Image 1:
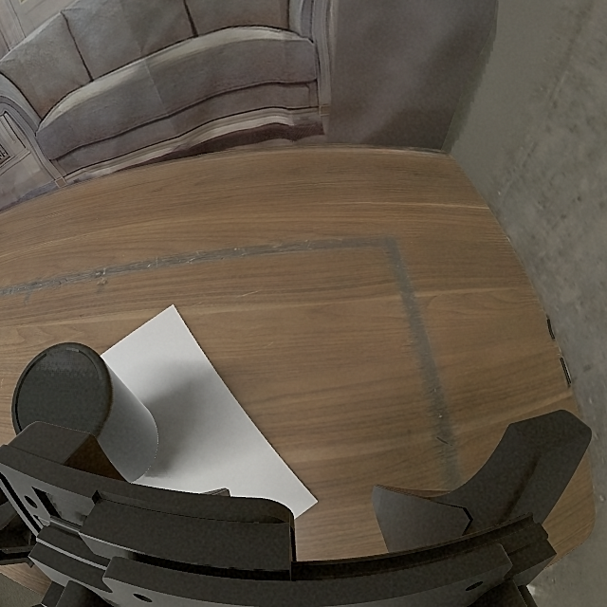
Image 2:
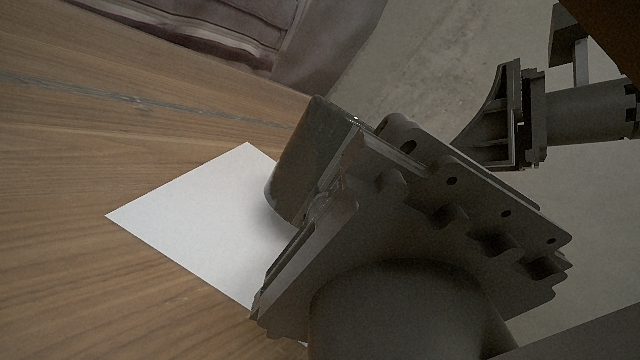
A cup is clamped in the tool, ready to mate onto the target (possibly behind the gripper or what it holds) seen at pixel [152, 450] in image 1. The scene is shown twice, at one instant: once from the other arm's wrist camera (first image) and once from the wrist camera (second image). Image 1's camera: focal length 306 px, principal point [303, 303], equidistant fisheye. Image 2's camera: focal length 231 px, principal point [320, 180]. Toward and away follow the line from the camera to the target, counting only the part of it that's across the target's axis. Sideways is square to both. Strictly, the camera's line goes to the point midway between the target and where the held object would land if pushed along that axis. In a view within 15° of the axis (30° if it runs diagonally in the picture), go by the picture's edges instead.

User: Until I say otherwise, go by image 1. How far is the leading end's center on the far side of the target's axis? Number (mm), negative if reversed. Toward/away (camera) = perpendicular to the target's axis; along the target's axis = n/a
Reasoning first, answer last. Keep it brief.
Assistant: Image 1: leading end at [115, 439], target at [152, 450]
Image 2: leading end at [303, 206], target at [298, 232]
Let g be the gap along the axis, d the offset away from image 1's camera, and s the offset downward in image 1
s ≈ -2.5 mm
In image 1 it looks 38.2 mm out along the axis: 0.45 g + 0.89 d + 0.01 s = 38.2
In image 2 it looks 23.8 mm out along the axis: 0.76 g - 0.55 d - 0.35 s = 23.8
Solving: g = 44.8 mm, d = 20.3 mm
Answer: 20.3
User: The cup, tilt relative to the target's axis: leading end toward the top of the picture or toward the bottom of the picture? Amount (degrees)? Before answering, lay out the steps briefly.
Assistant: Leading end at [115, 439]
50 mm back along its center line: [90, 422]
If it were straight, that would be at [84, 431]
The difference has a component of 9.7 px toward the top of the picture
At about 1.18 px/mm, that's 9.7 / 1.18 = 8.2 mm
Its rear end leans asin(8.2 / 50) = 9° that way, so its leading end points toward the bottom of the picture
Answer: down, 9°
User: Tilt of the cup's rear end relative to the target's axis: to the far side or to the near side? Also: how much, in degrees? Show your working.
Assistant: Leading end at [115, 439]
50 mm back along its center line: [90, 422]
If it were straight, that would be at [84, 431]
The difference has a component of 3.9 px to the near side
At about 0.91 px/mm, that's 3.9 / 0.91 = 4.3 mm
Its rear end leans asin(4.3 / 50) = 5° that way, so its leading end points to the far side
Answer: near side, 5°
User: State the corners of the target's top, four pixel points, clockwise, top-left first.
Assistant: [49, 394], [173, 304], [318, 501], [154, 600]
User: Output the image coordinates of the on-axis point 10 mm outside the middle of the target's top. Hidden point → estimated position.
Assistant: [148, 449]
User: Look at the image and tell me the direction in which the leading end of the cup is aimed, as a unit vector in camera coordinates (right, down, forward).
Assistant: [-0.10, 0.63, 0.77]
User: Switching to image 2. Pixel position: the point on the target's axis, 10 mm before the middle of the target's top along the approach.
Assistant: [302, 227]
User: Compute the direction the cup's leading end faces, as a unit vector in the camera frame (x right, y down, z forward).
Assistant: [-0.50, 0.81, 0.31]
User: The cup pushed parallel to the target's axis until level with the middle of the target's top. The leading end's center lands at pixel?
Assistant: [283, 232]
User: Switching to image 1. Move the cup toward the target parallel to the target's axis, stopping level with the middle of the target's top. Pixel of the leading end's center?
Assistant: [137, 444]
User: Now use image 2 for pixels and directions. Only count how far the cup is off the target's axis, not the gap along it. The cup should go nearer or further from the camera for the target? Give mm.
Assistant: Further, 15.3 mm.
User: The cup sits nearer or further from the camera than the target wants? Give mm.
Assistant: Nearer, 15.3 mm.
